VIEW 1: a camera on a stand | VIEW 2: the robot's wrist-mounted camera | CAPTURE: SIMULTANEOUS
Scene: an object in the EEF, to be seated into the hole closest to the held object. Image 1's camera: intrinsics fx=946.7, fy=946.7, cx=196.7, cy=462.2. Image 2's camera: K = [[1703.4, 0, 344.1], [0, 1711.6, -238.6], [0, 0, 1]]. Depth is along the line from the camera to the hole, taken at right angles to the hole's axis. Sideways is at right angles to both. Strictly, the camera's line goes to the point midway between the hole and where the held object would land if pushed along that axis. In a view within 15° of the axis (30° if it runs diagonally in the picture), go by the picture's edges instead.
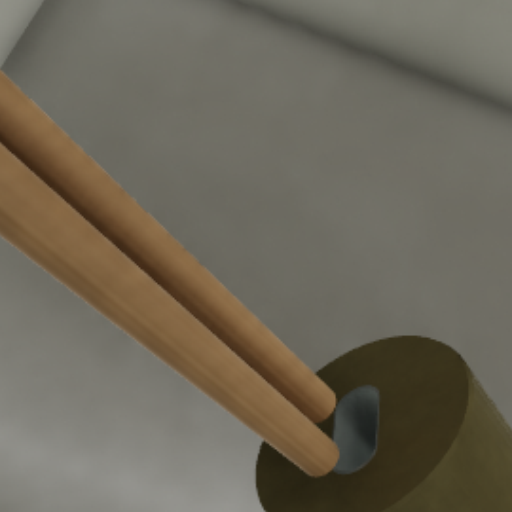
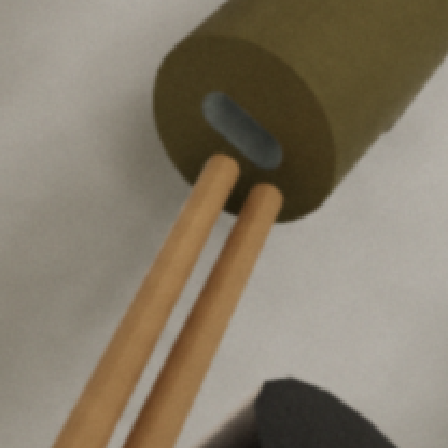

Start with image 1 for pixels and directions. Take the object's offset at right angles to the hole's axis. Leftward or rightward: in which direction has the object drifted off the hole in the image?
Leftward
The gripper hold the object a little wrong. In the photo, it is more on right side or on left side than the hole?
Left side
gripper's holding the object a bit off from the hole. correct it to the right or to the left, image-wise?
to the right
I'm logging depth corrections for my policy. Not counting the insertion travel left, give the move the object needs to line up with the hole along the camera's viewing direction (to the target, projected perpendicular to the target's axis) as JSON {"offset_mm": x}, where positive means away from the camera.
{"offset_mm": 4}
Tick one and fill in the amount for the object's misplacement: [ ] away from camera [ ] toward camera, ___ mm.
Toward camera, 4 mm
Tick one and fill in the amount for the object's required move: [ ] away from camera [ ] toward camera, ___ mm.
Away from camera, 4 mm
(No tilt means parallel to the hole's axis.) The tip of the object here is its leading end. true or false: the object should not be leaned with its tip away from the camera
true
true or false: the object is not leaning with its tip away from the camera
false
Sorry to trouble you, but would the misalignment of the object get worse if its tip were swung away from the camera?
Yes
